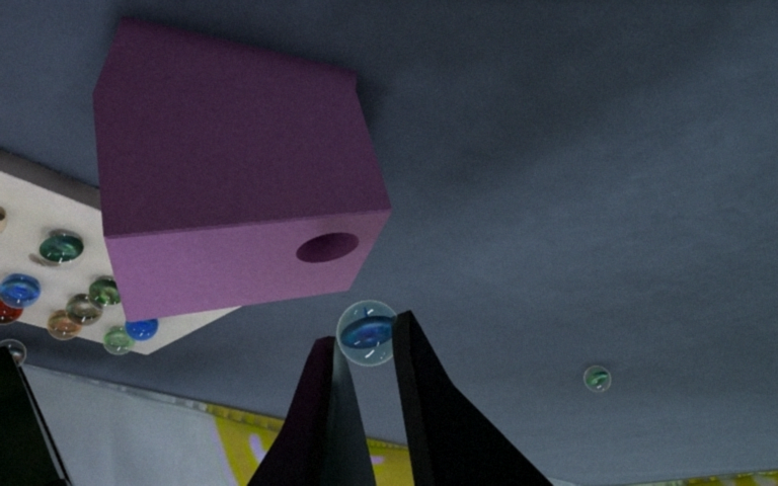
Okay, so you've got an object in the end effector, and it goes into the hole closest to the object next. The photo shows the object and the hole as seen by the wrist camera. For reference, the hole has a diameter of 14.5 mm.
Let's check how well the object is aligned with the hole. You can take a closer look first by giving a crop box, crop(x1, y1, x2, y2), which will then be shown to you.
crop(230, 220, 420, 410)
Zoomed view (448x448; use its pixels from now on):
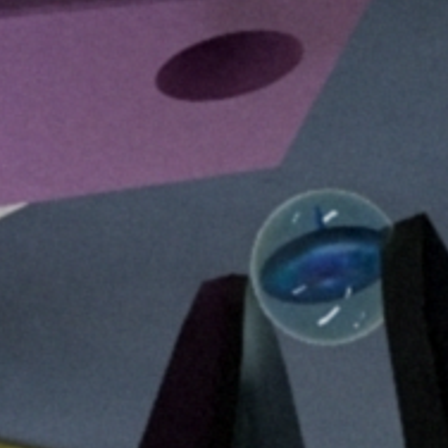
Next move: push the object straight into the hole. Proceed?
No. Tilt the object's back end 16° away from the camera, pivoting on its leading end. Move the object 4.2 mm left and 3.1 mm toward the camera. Then push it straight in.
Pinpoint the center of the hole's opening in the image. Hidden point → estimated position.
(230, 67)
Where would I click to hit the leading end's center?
(312, 204)
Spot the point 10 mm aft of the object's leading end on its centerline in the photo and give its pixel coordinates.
(335, 294)
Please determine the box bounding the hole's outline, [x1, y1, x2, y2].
[155, 29, 303, 101]
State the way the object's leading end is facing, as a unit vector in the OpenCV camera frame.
[-0.24, -0.74, 0.63]
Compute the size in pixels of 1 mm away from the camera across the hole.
4.4
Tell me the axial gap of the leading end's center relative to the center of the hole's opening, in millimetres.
14.5 mm
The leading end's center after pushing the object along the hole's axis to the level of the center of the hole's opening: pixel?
(276, 69)
